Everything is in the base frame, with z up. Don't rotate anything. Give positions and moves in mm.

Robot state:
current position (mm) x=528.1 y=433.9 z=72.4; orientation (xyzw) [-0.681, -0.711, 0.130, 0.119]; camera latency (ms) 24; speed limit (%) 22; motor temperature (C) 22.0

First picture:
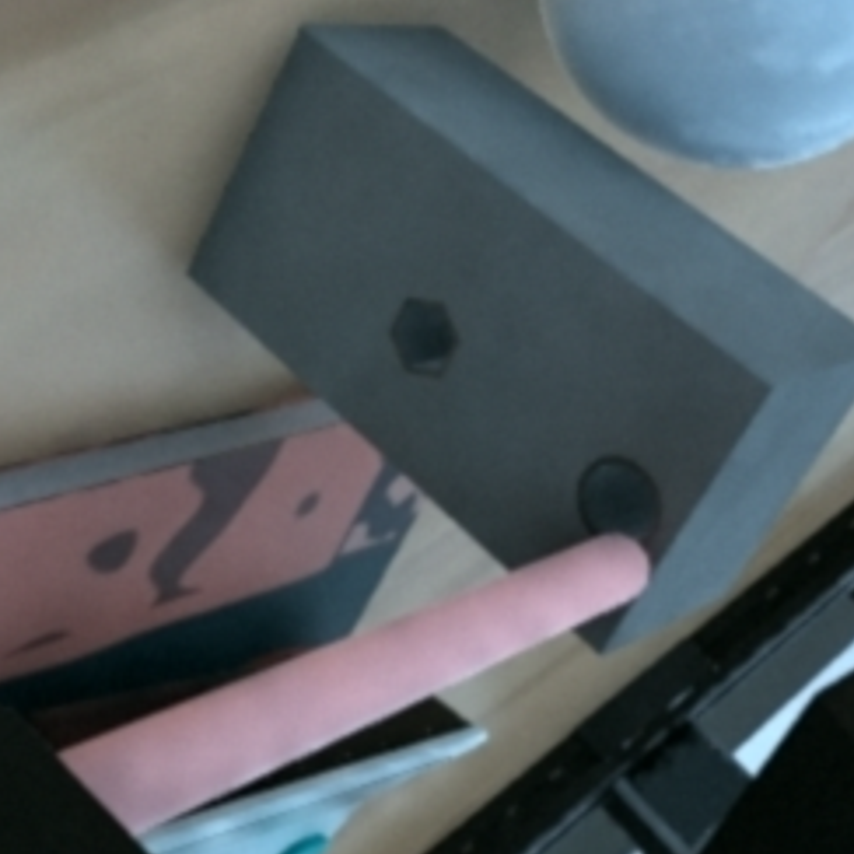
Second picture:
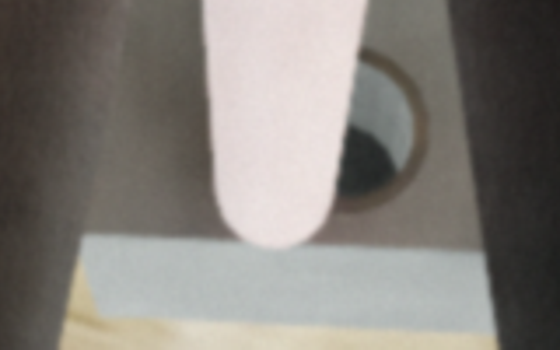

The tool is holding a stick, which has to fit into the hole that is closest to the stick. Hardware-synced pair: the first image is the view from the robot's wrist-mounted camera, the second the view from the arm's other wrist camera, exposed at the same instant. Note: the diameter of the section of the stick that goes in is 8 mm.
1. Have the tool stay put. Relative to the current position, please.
x=0.0 y=0.0 z=0.0
